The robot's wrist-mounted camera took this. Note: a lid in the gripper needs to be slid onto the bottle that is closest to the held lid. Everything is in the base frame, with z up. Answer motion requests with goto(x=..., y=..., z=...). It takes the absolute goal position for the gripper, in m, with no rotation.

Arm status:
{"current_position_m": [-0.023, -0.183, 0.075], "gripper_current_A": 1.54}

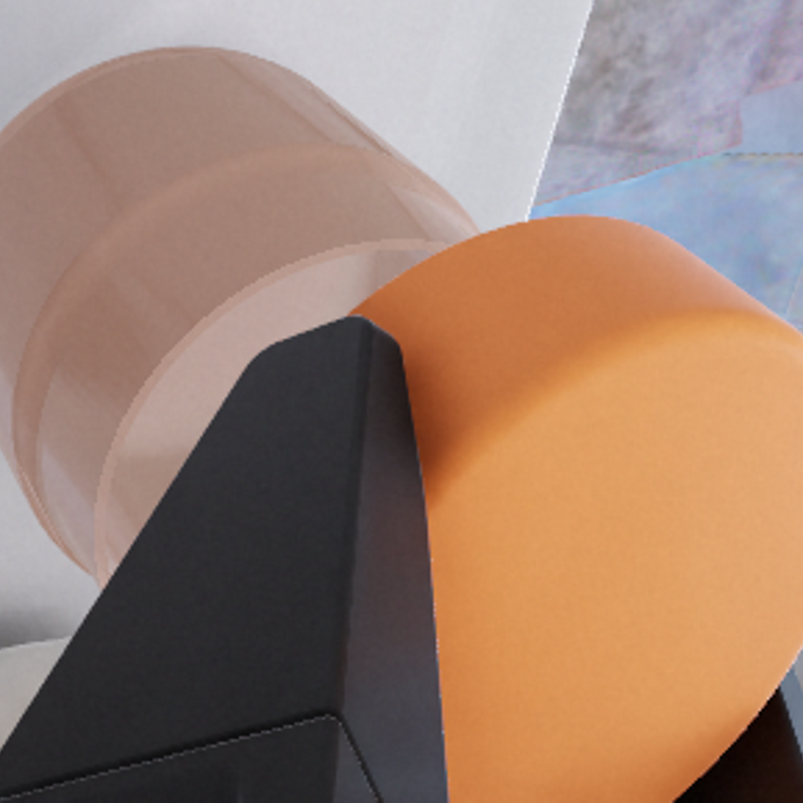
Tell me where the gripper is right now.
[-0.023, -0.183, 0.075]
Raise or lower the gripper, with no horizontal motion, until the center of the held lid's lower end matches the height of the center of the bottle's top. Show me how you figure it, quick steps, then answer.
Now at [-0.023, -0.183, 0.075]
Move by [0.000, 0.000, -0.015]
x: -0.023 + 0.000 = -0.023
y: -0.183 + 0.000 = -0.183
z: 0.075 - 0.015 = 0.060
Answer: goto(x=-0.023, y=-0.183, z=0.060)
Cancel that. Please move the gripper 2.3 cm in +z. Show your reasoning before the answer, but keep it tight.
Now at [-0.023, -0.183, 0.075]
Move by [0.000, 0.000, 0.023]
x: -0.023 + 0.000 = -0.023
y: -0.183 + 0.000 = -0.183
z: 0.075 + 0.023 = 0.098
Answer: goto(x=-0.023, y=-0.183, z=0.098)
